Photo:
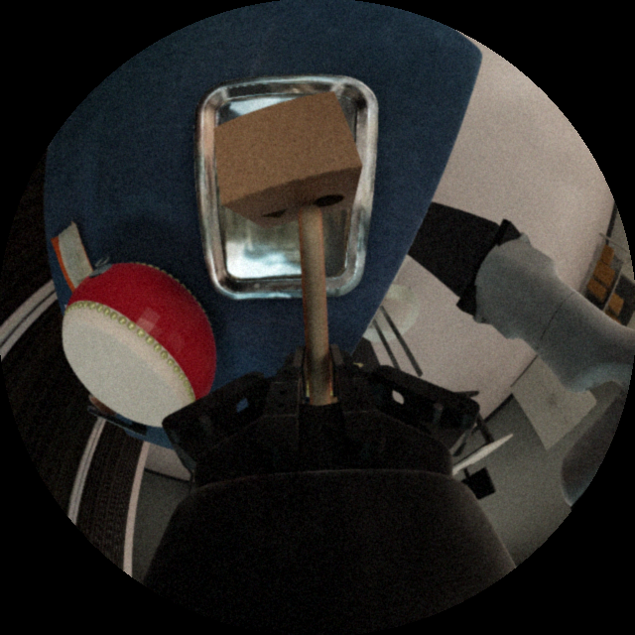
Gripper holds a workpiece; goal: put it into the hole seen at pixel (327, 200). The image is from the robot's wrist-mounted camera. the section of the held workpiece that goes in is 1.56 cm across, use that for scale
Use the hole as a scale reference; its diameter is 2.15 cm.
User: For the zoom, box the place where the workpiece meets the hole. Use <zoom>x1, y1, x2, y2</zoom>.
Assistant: <zoom>250, 160, 370, 280</zoom>
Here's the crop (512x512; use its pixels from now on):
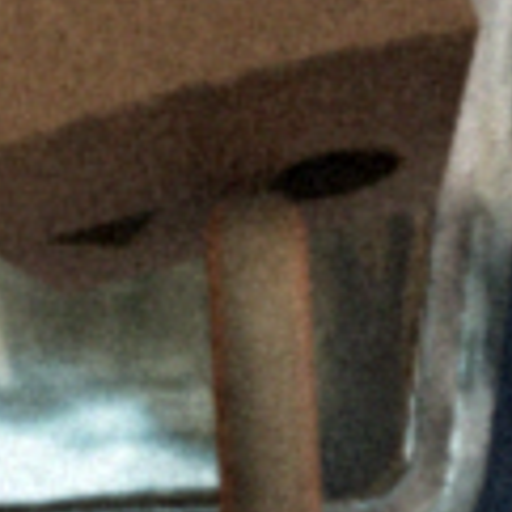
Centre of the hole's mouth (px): [332, 175]
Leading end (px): [254, 198]
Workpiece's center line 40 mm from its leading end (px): [267, 446]
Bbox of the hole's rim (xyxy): [265, 149, 398, 200]
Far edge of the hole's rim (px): [334, 195]
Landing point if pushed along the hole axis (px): [251, 189]
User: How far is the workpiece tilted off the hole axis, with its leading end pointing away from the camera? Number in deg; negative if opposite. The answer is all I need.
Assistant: 2
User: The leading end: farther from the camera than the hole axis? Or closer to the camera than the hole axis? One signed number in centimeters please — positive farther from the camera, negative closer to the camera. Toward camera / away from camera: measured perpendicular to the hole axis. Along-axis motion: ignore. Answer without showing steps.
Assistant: -0.21
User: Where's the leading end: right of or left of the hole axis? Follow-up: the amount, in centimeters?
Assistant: Left, 1.28 cm
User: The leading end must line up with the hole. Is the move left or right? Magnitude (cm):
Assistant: Right, 1.28 cm
